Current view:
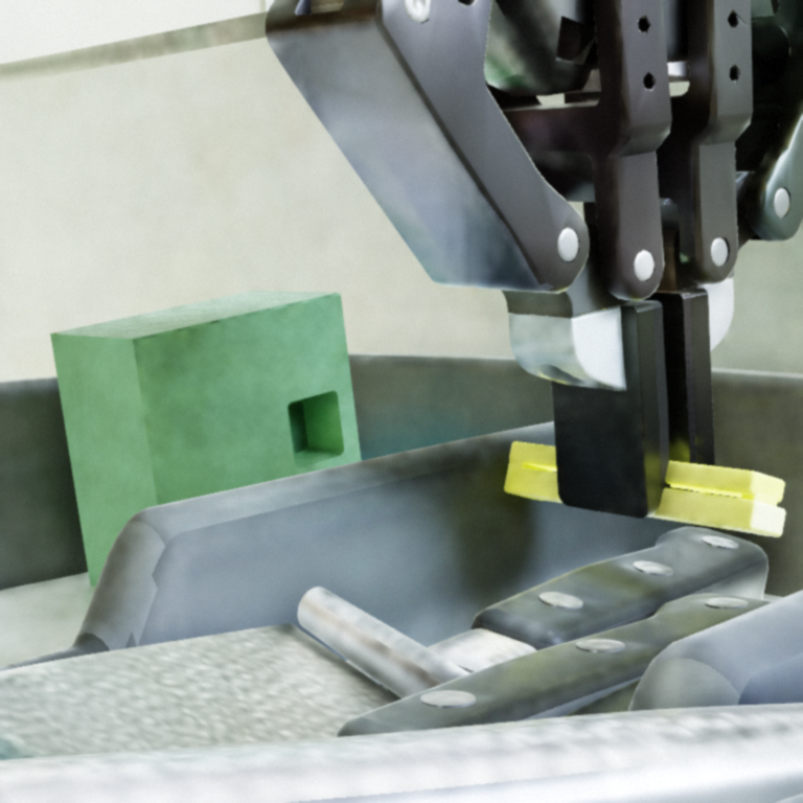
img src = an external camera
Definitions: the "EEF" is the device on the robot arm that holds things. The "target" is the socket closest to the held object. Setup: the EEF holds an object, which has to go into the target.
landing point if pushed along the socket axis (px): (316, 443)
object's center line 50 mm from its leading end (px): (734, 500)
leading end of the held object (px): (522, 470)
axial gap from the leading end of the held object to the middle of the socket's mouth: 62.9 mm
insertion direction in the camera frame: [-0.68, -0.06, 0.73]
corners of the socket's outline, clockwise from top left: (287, 403), (336, 389), (344, 454), (295, 469)
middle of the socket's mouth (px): (316, 429)

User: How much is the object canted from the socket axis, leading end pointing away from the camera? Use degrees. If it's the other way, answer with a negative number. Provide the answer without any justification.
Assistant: 0
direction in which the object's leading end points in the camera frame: [-0.67, -0.07, 0.74]

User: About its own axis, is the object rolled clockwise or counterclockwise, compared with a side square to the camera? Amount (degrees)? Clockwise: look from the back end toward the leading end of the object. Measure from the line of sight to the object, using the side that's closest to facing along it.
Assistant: clockwise, 5°

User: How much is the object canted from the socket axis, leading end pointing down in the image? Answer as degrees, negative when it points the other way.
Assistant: 0

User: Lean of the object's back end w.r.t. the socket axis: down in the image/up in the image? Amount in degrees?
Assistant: 0°

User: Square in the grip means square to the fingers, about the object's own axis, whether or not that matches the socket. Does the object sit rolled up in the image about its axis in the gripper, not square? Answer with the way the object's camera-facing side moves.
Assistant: yes

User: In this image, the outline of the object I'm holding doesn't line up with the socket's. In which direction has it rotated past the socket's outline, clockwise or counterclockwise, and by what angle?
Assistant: Clockwise, 24°.
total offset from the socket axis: 3.2 mm
